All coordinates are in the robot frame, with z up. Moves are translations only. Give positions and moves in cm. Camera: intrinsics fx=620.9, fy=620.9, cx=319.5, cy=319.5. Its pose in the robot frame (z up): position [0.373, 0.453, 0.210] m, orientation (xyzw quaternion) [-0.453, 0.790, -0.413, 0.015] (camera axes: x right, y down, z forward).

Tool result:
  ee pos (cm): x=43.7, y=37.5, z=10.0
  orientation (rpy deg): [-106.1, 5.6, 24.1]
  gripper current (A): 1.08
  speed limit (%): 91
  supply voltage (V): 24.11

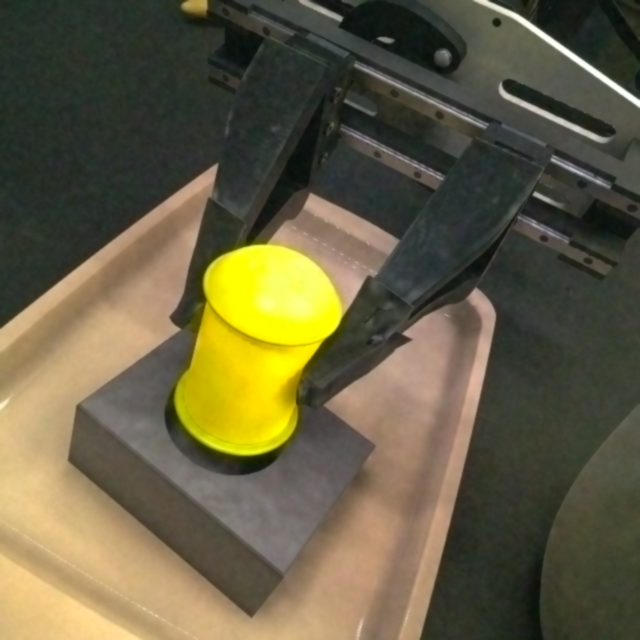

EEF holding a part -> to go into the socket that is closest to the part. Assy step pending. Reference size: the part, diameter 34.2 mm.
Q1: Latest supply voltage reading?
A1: 24.11 V
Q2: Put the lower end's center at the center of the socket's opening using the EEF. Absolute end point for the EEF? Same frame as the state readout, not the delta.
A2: x=43.6, y=37.7, z=9.6
